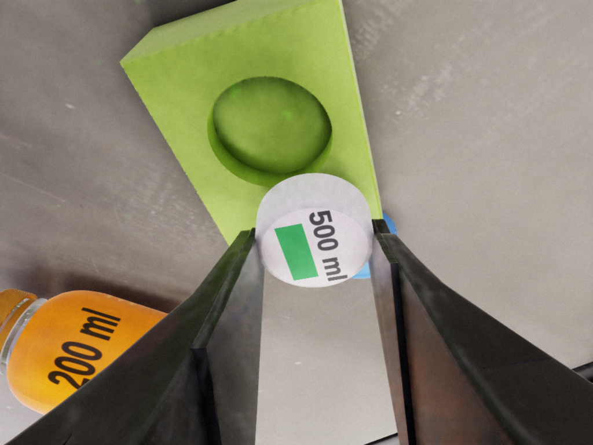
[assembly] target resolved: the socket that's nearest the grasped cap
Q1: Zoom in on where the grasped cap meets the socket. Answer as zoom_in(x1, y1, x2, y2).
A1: zoom_in(160, 30, 460, 330)
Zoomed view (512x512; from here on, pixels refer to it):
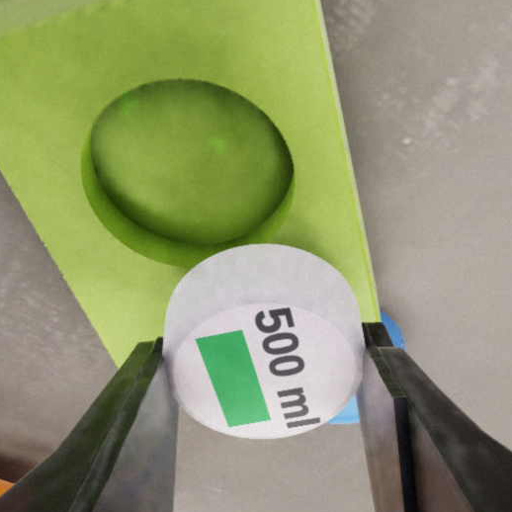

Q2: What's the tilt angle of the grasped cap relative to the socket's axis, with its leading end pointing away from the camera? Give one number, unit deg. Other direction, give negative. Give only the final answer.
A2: 5

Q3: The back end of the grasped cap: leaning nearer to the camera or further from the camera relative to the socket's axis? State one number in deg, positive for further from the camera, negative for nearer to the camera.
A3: -5
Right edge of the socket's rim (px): [293, 196]
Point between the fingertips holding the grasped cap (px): [263, 326]

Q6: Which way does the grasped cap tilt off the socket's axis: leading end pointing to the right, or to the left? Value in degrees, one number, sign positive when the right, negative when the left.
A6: -3

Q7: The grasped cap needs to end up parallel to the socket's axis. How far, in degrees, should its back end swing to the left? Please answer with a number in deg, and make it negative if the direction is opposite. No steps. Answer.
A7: 3
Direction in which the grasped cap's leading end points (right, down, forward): [0.01, -0.63, 0.78]
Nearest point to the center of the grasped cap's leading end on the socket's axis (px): [177, 232]

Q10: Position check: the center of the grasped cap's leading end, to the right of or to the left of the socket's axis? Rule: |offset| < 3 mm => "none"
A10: Right

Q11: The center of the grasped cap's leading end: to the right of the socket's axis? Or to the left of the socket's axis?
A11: Right

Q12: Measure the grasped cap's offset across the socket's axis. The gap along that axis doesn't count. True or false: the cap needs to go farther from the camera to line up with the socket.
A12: False

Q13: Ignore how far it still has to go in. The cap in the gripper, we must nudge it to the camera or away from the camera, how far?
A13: To the camera, 17.2 mm.
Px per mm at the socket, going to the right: 6.0
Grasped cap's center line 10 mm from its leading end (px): [263, 365]
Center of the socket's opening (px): [187, 183]
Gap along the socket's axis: 14.0 mm
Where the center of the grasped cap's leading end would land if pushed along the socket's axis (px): [264, 274]
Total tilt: 5°
